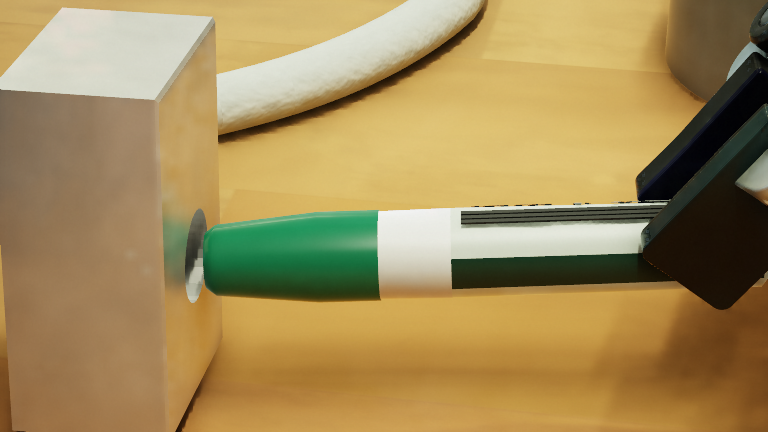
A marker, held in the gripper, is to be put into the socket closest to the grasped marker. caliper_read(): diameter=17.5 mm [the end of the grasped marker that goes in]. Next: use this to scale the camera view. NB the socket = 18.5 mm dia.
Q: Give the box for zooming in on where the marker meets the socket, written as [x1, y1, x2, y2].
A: [60, 12, 480, 432]
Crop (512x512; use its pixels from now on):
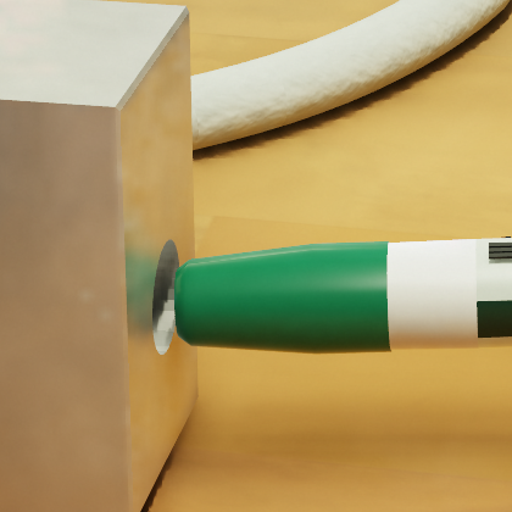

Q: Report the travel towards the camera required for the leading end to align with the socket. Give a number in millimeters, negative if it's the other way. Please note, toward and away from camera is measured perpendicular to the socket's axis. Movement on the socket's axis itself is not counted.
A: +2

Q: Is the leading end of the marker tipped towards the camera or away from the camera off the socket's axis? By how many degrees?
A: 6° towards

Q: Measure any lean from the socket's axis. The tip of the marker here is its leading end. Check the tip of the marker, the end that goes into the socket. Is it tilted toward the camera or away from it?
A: Toward the camera

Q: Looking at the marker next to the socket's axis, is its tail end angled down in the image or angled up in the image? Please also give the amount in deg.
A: 6° up
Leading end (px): (178, 302)
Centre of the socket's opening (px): (166, 297)
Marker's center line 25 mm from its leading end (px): (333, 299)
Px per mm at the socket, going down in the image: 6.2
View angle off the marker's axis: 83°
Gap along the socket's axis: 2 mm
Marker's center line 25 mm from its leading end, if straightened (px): (331, 314)
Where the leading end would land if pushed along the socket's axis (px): (168, 302)
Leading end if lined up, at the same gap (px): (176, 297)
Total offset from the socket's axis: 2 mm
